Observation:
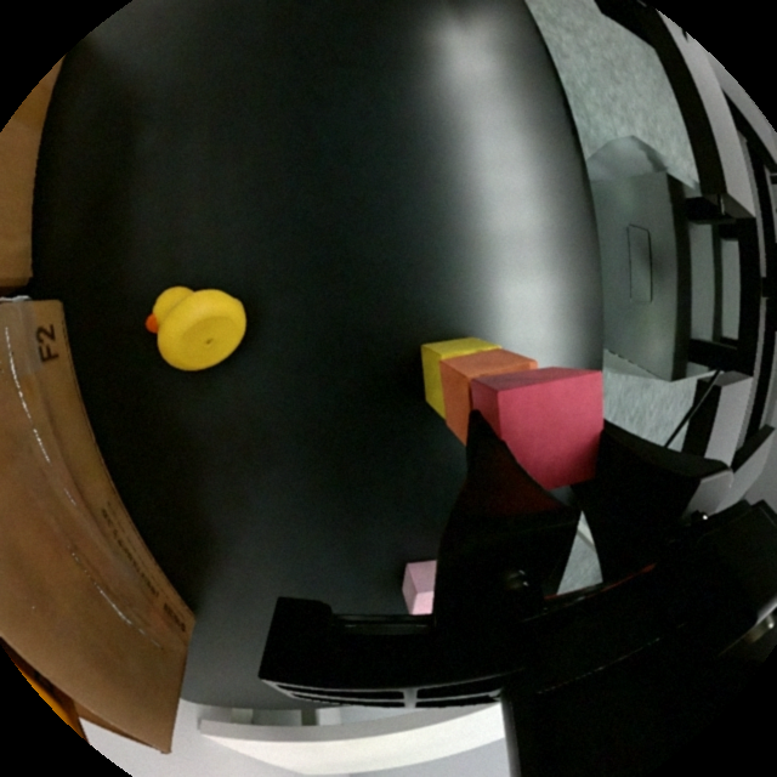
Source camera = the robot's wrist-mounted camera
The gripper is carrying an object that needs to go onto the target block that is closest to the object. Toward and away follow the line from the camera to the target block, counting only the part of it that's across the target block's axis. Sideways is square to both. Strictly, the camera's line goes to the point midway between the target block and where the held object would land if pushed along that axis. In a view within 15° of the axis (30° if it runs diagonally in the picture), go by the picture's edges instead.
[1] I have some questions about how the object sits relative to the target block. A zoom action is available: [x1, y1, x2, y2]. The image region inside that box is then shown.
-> [450, 320, 620, 490]
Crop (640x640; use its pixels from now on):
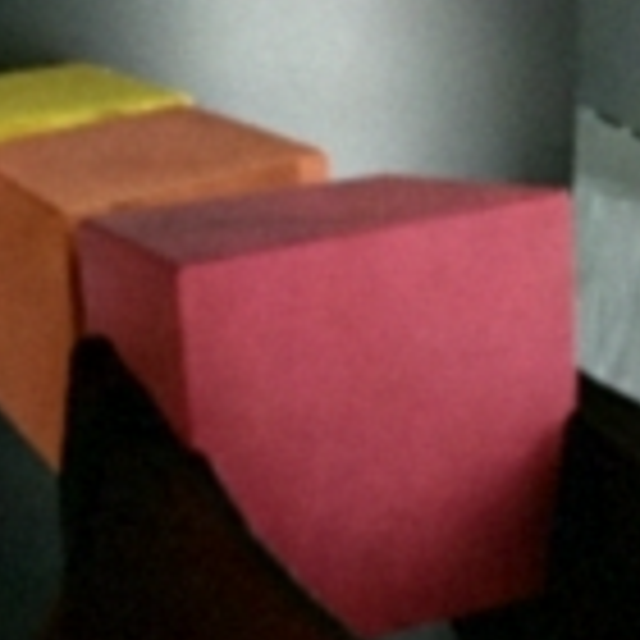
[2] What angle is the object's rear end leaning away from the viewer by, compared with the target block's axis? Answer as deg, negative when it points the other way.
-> -14.6
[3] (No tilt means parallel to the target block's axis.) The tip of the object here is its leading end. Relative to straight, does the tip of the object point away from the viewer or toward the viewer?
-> away
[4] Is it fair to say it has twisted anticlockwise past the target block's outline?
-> No
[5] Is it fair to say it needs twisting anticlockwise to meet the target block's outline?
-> Yes
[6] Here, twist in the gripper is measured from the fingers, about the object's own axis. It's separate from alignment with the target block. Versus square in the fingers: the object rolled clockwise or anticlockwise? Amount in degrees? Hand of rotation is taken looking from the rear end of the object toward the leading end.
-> 5.4° anticlockwise
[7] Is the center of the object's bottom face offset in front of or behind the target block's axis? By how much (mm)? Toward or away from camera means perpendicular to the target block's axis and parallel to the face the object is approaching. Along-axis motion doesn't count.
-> 0.5 mm behind
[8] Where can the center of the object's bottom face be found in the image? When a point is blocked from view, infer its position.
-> (251, 353)
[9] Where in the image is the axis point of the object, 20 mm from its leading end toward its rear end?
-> (326, 399)
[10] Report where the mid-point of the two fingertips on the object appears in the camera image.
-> (265, 393)
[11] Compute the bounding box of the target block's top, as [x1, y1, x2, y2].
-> [58, 147, 337, 510]
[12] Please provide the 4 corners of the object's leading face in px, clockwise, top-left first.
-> (73, 215), (388, 171), (401, 475), (102, 534)
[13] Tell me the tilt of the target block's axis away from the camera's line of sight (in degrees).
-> 36.9
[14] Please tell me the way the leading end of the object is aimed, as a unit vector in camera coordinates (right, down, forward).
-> [0.03, -0.13, 0.99]
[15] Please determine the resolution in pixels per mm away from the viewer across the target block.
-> 7.0
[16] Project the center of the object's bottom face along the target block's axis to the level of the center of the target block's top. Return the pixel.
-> (217, 331)
